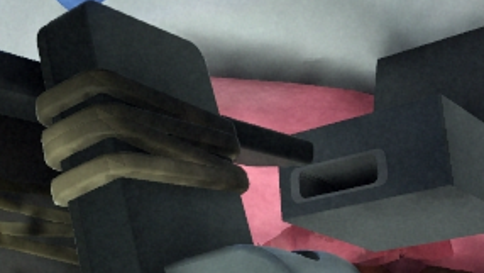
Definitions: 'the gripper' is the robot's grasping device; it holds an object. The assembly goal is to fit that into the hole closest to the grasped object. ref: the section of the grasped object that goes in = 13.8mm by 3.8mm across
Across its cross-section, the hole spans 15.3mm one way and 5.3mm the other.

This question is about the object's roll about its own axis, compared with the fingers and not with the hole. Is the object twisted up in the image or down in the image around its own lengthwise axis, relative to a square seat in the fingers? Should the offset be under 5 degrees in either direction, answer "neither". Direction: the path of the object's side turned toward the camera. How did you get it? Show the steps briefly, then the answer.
Across its leading end, its midline runs from [286, 167] to [286, 143]
Square in the fingers, that would run from [289, 166] to [283, 144]
So it's rolled about 20° down in the image
Answer: Down

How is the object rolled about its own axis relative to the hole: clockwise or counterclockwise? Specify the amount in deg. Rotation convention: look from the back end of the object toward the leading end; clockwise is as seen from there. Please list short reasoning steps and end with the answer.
Across its leading end, its midline runs from [286, 167] to [286, 143]
Matched to the hole, that would run from [288, 167] to [285, 144]
So it's rolled about 10° clockwise
Answer: Clockwise, 10 degrees

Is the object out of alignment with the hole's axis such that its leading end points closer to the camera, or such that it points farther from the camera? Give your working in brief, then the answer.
If it were straight, the object would be seen about 35° from end-on
It's seen about 31° from end-on
Its back end leans 35 - 31 = 4° closer to the camera, so its leading end points farther from the camera
Answer: Farther

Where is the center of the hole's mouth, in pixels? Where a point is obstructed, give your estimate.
[337, 176]

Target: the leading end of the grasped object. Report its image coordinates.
[286, 155]

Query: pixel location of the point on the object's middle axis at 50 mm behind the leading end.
[73, 103]

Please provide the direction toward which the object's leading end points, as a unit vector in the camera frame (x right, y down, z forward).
[0.61, 0.16, 0.77]

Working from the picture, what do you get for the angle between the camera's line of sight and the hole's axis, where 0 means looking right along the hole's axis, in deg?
32 degrees

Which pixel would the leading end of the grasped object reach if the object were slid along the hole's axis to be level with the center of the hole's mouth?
[334, 176]

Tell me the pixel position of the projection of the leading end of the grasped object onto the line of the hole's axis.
[289, 155]
